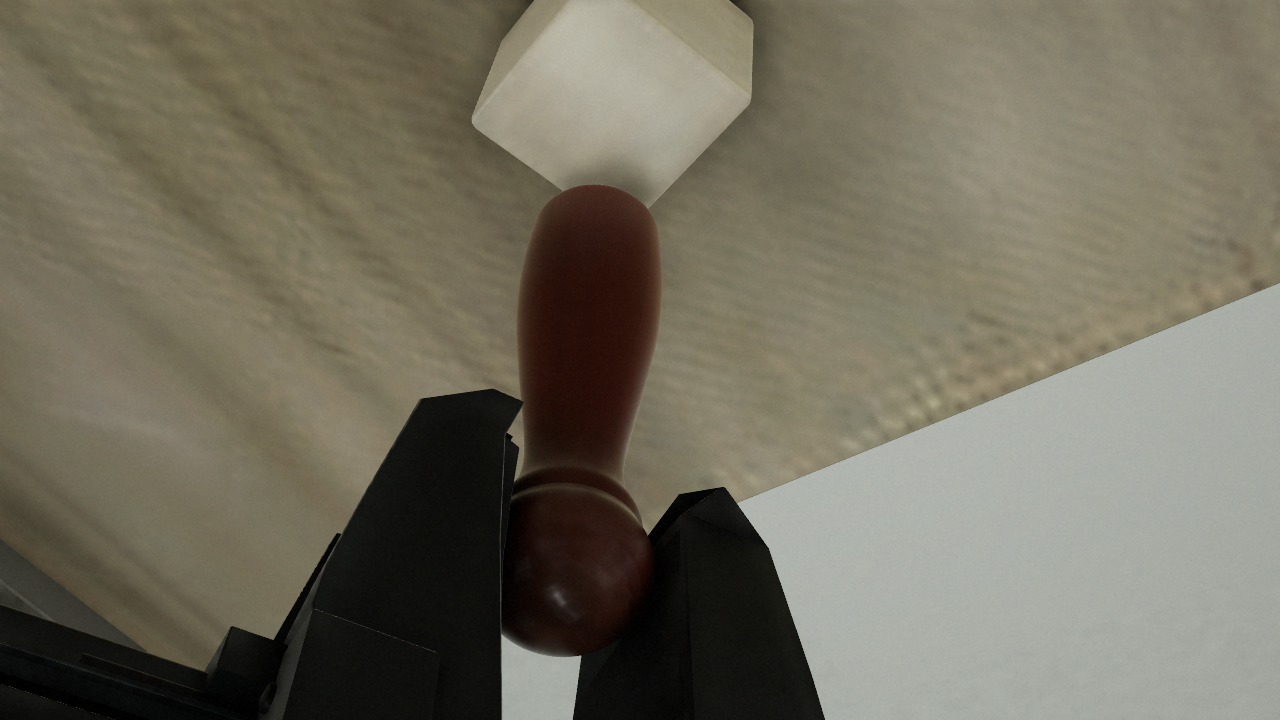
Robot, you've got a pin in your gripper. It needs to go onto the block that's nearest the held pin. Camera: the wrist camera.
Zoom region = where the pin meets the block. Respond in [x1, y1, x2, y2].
[270, 0, 970, 700]
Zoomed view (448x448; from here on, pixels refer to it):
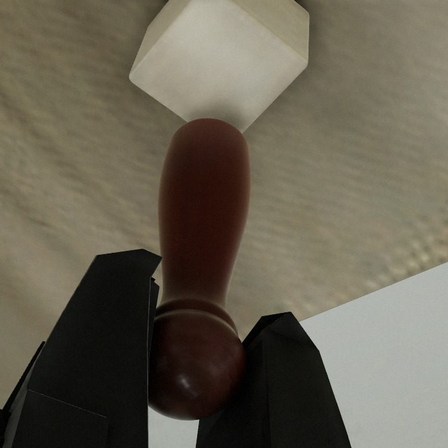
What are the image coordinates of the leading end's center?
[208, 151]
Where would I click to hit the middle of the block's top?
[216, 73]
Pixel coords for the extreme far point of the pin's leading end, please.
[204, 184]
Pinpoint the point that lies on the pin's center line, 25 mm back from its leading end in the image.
[202, 219]
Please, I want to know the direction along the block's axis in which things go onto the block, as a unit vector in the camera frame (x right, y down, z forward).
[0.05, -0.62, 0.79]
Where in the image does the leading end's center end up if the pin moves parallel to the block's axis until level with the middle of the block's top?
[212, 130]
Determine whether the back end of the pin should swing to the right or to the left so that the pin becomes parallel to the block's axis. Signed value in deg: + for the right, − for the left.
-1
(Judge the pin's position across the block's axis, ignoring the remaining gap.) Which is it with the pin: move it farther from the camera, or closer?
Move it closer to the camera, 14.5 mm.
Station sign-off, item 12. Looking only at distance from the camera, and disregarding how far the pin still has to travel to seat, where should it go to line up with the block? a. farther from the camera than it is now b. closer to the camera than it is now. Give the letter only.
b
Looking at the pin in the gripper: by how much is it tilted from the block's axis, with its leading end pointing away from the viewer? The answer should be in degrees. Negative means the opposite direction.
1
